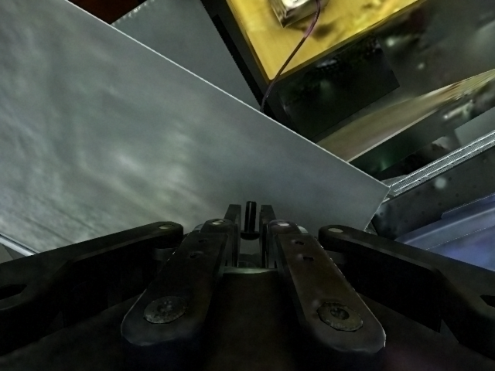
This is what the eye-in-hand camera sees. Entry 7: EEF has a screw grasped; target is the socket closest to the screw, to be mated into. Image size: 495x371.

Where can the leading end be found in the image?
(248, 239)
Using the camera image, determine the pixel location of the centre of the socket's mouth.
(242, 267)
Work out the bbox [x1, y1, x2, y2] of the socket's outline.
[228, 261, 256, 274]
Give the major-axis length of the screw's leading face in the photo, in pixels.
20 px
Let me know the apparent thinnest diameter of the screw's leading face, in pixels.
3 px
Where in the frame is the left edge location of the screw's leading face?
(238, 238)
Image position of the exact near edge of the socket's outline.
(241, 274)
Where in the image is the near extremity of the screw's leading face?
(248, 241)
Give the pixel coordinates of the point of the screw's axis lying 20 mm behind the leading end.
(251, 204)
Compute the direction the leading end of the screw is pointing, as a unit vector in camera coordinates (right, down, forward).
[-0.07, 1.00, -0.06]
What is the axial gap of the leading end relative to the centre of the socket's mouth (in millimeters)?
16.9 mm
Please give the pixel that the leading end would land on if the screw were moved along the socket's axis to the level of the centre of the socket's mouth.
(246, 268)
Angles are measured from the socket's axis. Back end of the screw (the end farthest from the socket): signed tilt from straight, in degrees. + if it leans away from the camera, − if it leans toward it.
10°
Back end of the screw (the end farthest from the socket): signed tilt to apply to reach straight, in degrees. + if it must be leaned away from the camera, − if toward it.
-10°
